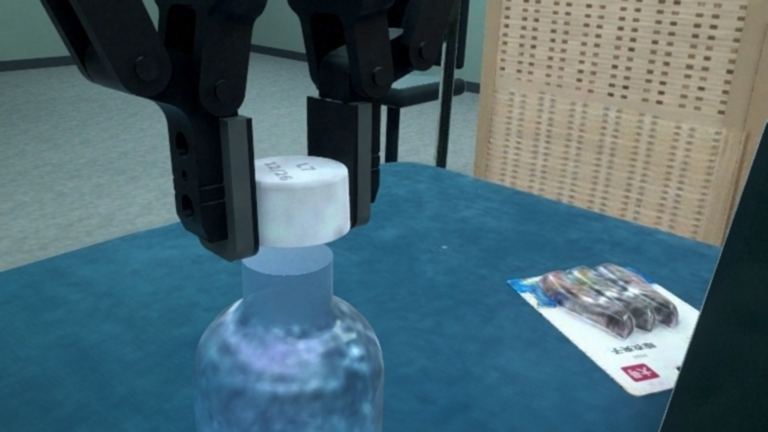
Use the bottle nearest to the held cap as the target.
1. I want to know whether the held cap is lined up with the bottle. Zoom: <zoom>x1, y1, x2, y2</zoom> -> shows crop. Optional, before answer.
<zoom>160, 110, 370, 320</zoom>
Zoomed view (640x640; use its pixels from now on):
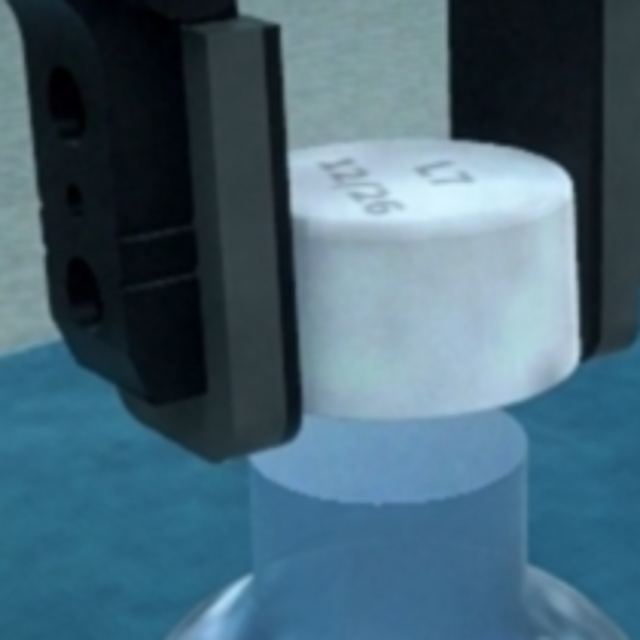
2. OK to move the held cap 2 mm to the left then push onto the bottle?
Not yet. Tilt the held cap's top 3.1° toward the viewer, pivoting on its lower end. Then make that move, and slide it straight on.
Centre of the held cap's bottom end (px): [406, 359]
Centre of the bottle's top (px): [388, 441]
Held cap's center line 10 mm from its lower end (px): [402, 256]
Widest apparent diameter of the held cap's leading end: 350 px
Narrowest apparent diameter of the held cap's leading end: 116 px
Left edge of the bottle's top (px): [245, 444]
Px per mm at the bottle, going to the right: 10.8
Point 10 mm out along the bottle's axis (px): [387, 343]
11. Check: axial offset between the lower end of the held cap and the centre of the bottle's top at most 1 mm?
No
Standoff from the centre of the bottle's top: 8 mm
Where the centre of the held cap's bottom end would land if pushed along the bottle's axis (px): [407, 440]
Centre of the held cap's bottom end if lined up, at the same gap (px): [387, 360]
